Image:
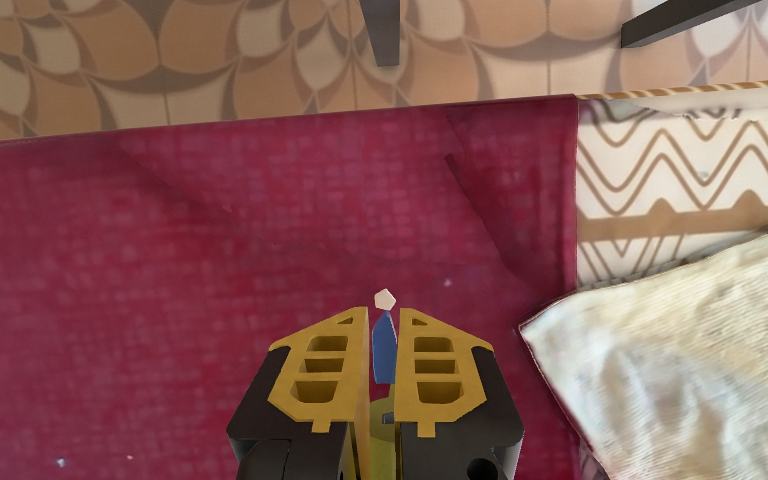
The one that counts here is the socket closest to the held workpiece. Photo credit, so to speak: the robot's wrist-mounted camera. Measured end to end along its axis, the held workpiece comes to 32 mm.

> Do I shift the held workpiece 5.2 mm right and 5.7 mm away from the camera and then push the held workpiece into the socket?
No. Swing the held workpiece's tail end 23° away from the camera, pivoting on its leading end. Then make that move, and push it straight in.
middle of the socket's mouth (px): [401, 417]
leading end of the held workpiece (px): [386, 381]
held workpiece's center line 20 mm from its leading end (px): [385, 340]
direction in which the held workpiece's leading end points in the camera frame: [0.03, 0.83, 0.55]
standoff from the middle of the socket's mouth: 17.2 mm
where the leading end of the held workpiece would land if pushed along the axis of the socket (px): [387, 425]
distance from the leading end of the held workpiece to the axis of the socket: 7.7 mm
